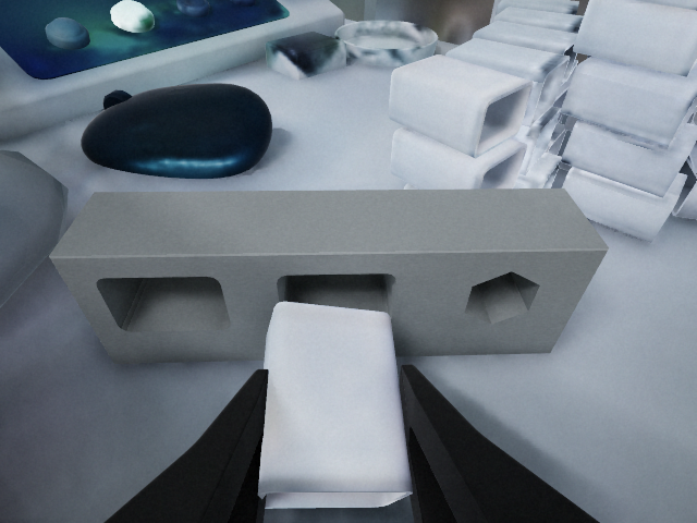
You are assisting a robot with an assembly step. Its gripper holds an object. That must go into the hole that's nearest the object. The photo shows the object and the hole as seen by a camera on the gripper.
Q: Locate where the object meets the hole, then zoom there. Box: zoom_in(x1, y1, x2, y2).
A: zoom_in(150, 190, 480, 520)
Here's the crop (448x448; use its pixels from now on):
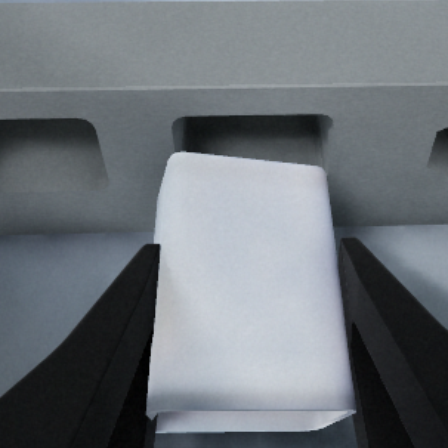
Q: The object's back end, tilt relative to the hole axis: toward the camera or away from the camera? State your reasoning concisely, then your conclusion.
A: Leading end at (240, 182)
30 mm back along its center line: (242, 325)
If it were straight, that would be at (240, 314)
The difference has a component of 14.5 px away from the camera
At about 2.64 px/mm, that's 14.5 / 2.64 = 5.5 mm
Its back end leans asin(5.5 / 30) = 11° that way, so its leading end points toward the camera
Answer: Away
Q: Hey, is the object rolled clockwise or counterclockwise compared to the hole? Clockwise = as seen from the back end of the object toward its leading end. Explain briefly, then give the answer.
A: Across its leading end, its midline runs from (163, 175) to (312, 189)
Matched to the hole, that would run from (162, 184) to (316, 180)
So it's rolled about 14° clockwise
Answer: Clockwise
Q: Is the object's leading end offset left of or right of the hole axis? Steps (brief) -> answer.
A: Leading end at (240, 182), hole at (253, 153)
Gap along the axis ≈ 8.1 mm
Pushed straight in, it lands at (239, 155)
Its miss has a component of 13.5 px left
Scale that way ≈ 4.41 px/mm
Offset = 13.5 / 4.41 = 3.1 mm
Answer: Left
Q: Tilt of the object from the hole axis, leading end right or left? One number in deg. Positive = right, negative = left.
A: 0
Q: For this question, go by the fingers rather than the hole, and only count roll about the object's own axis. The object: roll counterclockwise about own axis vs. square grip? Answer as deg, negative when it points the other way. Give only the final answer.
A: -14
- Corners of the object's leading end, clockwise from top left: (170, 147), (329, 165), (297, 211), (156, 199)
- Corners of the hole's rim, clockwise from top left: (170, 116), (335, 113), (326, 185), (179, 188)
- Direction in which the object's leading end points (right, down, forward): [-0.04, -0.80, 0.60]
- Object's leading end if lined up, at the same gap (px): (254, 181)
